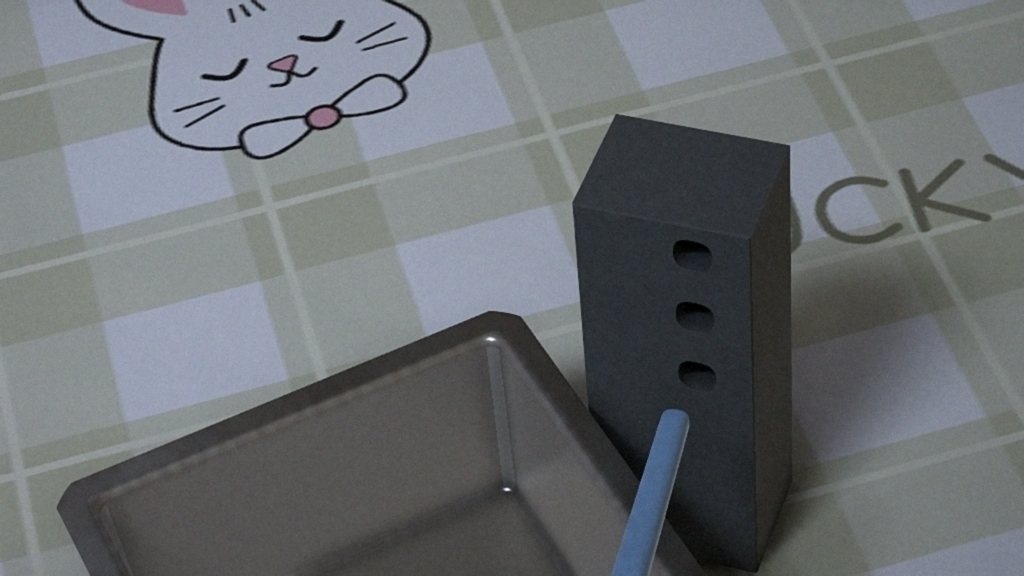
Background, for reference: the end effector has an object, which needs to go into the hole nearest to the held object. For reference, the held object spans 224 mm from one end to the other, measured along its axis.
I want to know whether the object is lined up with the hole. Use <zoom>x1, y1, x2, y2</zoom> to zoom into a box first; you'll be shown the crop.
<zoom>540, 210, 890, 560</zoom>
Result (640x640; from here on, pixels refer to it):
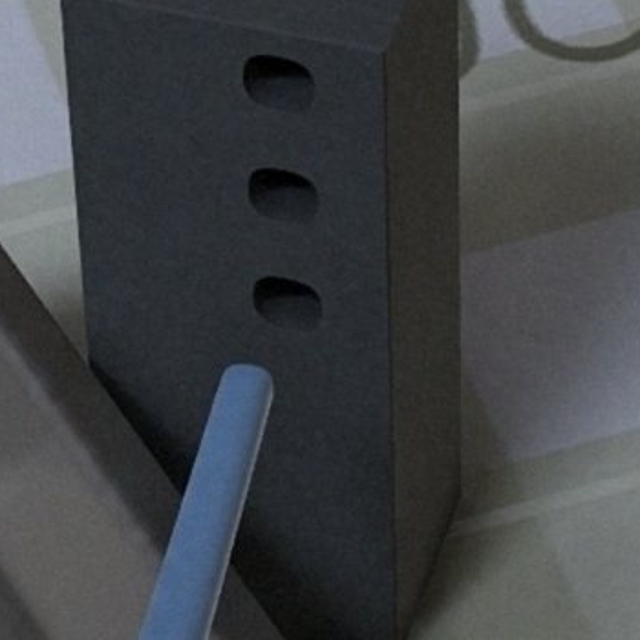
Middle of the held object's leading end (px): x=249, y=379
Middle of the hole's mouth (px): x=283, y=196
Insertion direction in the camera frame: [0.34, -0.68, 0.65]
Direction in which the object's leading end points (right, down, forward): [0.22, -0.58, 0.79]
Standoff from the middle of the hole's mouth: 24 mm
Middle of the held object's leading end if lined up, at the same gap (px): x=207, y=372
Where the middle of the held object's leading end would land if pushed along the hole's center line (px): x=324, y=202
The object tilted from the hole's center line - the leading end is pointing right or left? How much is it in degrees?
4.2° left
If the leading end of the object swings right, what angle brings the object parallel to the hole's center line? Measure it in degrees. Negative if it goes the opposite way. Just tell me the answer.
4.2
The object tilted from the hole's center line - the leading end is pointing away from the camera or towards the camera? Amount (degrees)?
10.7° away
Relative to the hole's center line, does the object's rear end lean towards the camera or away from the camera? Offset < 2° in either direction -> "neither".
Towards
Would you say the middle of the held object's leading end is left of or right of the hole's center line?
Right
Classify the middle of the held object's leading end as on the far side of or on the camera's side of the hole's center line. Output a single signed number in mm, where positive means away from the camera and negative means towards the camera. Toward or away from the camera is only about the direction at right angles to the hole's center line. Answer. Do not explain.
-2
